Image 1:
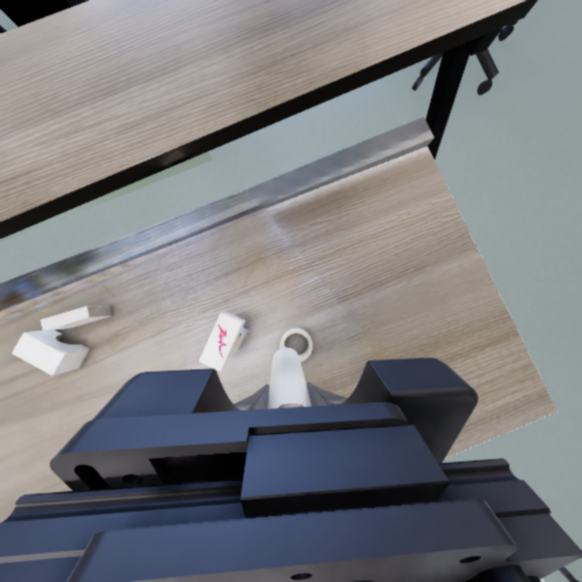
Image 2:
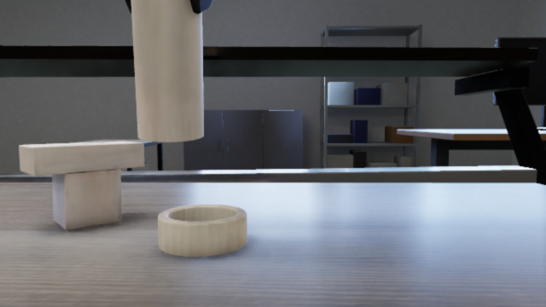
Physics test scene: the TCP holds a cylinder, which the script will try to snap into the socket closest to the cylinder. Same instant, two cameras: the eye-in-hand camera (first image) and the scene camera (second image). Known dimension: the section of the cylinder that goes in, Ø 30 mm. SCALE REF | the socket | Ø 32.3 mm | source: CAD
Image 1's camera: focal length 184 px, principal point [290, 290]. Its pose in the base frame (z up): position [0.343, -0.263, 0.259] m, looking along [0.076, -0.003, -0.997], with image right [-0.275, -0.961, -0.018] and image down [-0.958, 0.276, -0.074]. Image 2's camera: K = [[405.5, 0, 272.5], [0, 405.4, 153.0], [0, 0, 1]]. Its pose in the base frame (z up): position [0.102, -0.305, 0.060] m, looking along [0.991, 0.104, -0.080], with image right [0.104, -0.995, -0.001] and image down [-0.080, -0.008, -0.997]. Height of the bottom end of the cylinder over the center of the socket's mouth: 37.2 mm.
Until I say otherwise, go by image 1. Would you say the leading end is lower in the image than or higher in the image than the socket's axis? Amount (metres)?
0.0081 m lower
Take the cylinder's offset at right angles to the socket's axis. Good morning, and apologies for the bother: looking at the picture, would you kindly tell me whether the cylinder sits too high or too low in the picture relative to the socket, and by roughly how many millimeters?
Too low, by 8.1 mm
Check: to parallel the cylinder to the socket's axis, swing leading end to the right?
yes
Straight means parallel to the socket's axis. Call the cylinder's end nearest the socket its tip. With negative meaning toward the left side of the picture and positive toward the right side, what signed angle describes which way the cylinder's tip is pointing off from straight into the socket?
-4.2°
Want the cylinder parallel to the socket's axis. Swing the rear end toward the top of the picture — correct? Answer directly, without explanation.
yes
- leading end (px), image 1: [286, 361]
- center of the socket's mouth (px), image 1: [296, 345]
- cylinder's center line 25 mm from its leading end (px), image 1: [286, 372]
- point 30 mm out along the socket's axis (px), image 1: [296, 351]
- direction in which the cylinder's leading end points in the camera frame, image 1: [-0.05, -0.05, 1.00]
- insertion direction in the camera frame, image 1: [0.02, 0.07, 1.00]
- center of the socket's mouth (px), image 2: [203, 212]
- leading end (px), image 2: [171, 136]
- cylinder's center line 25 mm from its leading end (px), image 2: [169, 82]
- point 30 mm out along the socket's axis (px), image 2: [202, 150]
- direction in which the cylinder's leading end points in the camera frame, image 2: [-0.02, 0.97, 0.22]
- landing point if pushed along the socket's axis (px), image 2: [173, 214]
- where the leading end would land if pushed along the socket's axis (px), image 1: [287, 352]
